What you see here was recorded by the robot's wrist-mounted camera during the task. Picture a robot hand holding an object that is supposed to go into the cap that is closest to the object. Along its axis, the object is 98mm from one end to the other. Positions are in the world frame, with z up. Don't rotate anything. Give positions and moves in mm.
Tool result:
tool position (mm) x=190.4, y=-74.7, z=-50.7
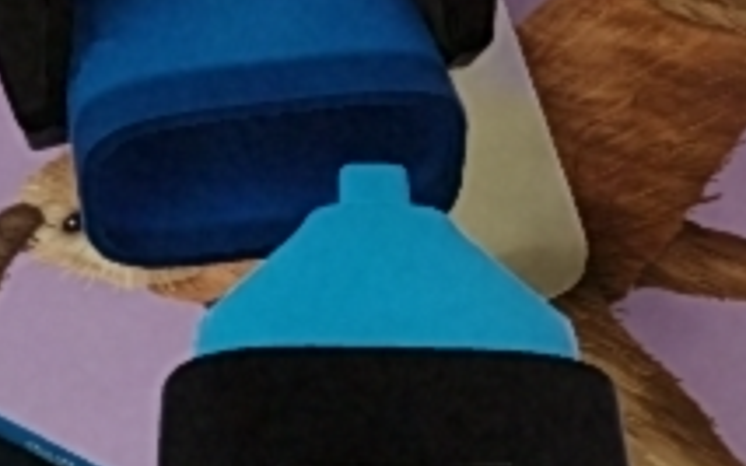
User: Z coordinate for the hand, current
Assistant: -50.7 mm
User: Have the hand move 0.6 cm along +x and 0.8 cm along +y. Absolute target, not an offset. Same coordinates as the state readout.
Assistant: x=196.4, y=-66.7, z=-50.7
